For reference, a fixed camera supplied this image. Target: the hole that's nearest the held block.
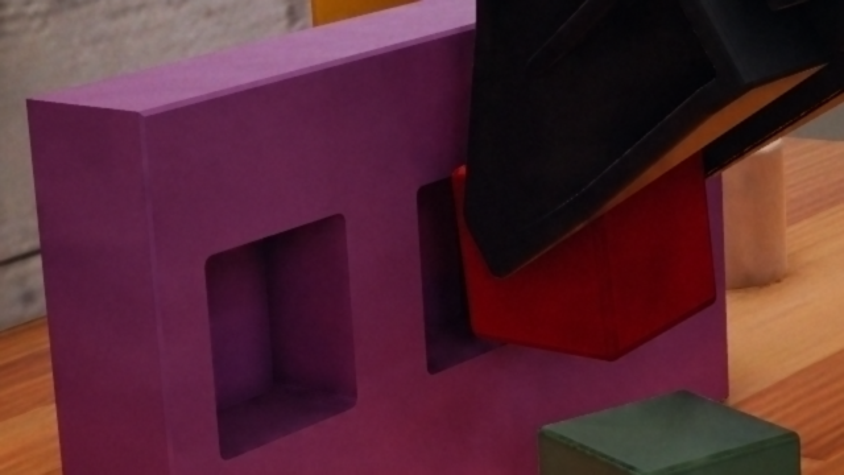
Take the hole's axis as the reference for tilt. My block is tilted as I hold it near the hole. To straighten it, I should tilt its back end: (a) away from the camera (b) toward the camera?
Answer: a
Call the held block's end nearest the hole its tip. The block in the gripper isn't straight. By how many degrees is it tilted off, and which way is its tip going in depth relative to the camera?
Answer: 2°, tip away from the camera
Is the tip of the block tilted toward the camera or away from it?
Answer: away
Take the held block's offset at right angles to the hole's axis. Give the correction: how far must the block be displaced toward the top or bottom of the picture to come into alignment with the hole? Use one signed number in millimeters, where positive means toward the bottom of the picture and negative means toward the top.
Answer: +6.2 mm
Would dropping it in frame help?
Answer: Yes
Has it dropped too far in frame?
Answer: No
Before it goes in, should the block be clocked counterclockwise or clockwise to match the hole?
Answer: clockwise
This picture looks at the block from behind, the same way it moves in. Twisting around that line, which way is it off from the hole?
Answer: Counterclockwise.
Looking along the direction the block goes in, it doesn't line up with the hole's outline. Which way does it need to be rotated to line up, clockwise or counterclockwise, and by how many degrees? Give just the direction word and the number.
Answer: clockwise 6
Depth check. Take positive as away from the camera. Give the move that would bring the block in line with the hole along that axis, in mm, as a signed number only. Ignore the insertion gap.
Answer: -3.4
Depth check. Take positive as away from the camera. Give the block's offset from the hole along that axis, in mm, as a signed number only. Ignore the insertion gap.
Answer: +3.4
